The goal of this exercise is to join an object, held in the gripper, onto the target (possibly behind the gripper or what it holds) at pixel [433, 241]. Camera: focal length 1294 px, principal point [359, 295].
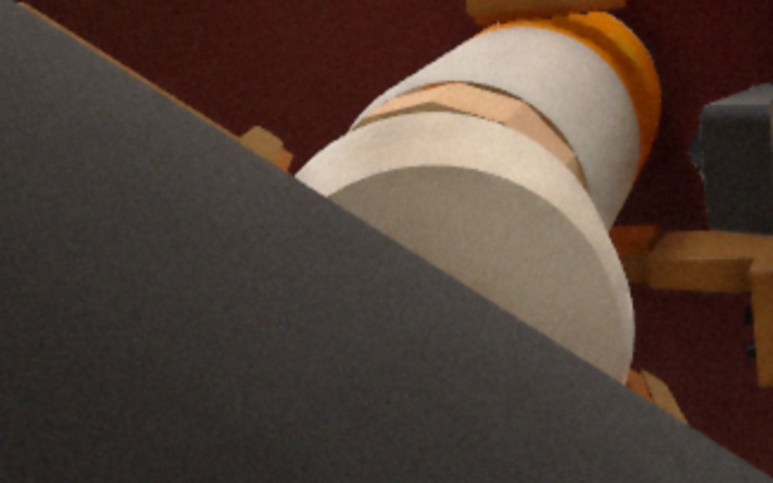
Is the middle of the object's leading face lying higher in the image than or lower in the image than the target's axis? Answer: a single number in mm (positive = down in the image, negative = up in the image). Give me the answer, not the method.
-3.9

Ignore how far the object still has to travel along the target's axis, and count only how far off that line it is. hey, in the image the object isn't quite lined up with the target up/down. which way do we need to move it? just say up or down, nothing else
down

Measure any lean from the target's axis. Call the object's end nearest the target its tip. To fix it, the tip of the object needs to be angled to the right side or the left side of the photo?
It needs to be angled to the right side.

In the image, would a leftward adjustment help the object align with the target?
Yes
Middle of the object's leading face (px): [433, 289]
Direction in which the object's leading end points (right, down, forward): [0.06, -0.33, 0.94]
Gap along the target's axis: 33.6 mm
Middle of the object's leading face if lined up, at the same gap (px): [373, 307]
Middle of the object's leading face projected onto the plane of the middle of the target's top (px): [486, 224]
